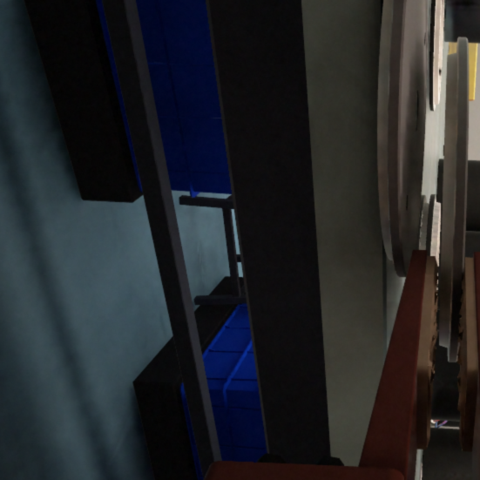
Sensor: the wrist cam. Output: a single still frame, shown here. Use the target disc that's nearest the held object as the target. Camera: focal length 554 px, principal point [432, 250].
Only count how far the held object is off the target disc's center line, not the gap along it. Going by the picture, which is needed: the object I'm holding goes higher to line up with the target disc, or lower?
higher

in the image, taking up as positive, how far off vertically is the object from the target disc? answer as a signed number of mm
-26 mm

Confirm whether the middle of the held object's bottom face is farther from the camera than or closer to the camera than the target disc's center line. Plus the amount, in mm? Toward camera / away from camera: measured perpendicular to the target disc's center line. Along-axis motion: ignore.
Can't tell exactly from this view: somewhere between 1 mm farther and 12 mm farther. I'd look again from closer, or from another side.

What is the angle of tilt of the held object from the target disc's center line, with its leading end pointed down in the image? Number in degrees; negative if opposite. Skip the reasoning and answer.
1

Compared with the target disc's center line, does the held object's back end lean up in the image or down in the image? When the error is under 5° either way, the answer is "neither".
neither
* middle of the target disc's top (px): [417, 111]
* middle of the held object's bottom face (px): [443, 203]
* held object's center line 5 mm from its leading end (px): [459, 203]
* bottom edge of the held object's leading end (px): [439, 339]
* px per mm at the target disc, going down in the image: 3.6
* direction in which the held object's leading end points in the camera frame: [-1.00, -0.03, 0.02]
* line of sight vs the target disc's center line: 86°

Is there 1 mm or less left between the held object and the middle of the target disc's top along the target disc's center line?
no
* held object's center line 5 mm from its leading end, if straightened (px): [459, 204]
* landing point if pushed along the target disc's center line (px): [415, 202]
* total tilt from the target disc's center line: 1°
